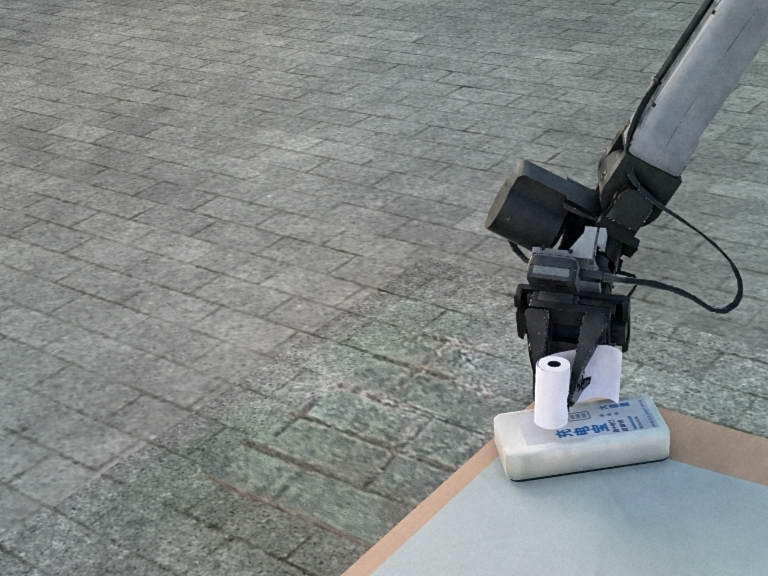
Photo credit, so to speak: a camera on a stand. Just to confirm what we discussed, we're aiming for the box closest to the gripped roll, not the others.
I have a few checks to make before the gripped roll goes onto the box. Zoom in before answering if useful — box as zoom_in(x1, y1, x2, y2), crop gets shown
zoom_in(440, 256, 760, 576)
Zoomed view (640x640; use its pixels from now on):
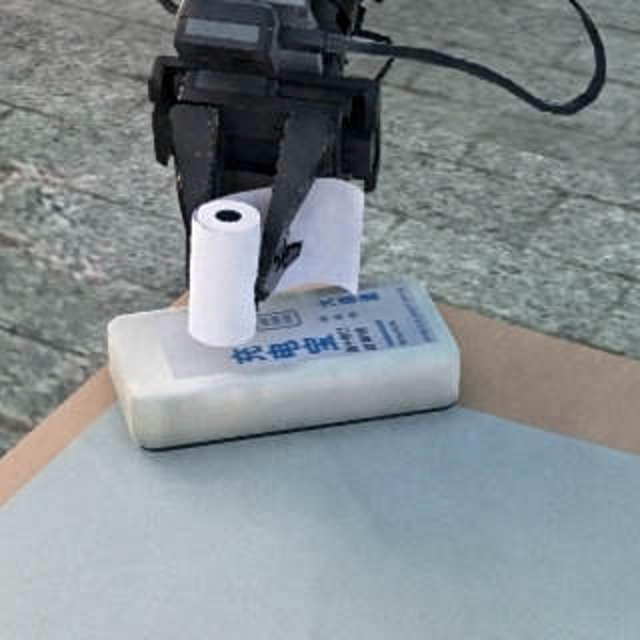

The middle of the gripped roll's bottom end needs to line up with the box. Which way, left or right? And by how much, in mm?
Right, 5 mm

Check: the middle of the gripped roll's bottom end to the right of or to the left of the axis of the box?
Left

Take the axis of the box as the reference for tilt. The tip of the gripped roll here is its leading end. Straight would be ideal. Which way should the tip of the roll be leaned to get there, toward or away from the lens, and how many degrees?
Away from the lens, 2°

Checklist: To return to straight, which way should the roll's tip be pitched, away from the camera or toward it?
The tip should be pitched 2° away from the camera.

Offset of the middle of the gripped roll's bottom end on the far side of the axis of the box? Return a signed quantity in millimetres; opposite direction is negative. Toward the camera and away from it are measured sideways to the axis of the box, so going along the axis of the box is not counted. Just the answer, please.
-2

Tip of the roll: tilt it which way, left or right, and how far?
3° to the right

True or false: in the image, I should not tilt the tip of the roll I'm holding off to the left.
True

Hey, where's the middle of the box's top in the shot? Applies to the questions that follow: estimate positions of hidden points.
(280, 333)

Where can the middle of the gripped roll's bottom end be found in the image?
(267, 310)

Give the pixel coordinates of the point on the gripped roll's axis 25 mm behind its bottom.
(270, 261)

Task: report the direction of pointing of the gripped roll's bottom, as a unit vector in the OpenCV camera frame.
[0.03, 0.90, 0.44]

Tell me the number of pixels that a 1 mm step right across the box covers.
2.3

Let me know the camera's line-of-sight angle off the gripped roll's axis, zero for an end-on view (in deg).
58°

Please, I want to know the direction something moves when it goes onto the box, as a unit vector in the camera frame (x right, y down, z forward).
[0.09, 0.88, 0.47]

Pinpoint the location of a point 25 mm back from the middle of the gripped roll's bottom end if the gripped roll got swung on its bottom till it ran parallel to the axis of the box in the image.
(266, 262)

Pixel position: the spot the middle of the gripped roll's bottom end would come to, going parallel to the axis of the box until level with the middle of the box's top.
(268, 336)

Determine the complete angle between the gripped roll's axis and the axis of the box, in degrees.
4°
